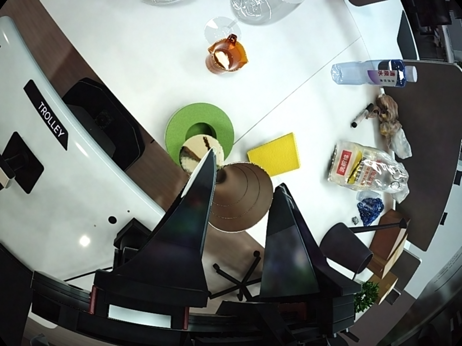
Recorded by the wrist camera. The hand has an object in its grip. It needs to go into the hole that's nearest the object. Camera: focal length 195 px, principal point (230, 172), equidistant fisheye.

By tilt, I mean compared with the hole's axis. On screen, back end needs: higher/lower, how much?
Lower, 3°
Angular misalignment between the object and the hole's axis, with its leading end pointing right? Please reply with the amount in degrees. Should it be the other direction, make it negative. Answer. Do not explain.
3
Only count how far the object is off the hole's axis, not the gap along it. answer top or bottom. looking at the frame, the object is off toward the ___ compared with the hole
bottom
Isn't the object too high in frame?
No
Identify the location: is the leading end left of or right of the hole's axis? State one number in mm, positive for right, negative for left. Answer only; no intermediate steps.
-23
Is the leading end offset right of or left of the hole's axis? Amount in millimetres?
left, 23 mm
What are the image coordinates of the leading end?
(201, 157)
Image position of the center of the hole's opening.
(201, 138)
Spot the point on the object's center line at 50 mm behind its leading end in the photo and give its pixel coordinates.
(211, 167)
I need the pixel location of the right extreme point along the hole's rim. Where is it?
(216, 137)
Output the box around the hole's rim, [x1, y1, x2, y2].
[185, 122, 216, 154]
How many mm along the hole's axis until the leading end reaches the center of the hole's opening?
Can't tell exactly at this size: roughly 85 to 118 mm. A closer look would help.
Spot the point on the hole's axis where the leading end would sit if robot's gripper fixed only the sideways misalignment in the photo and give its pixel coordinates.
(220, 151)
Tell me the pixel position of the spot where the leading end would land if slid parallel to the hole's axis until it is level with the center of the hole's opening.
(187, 142)
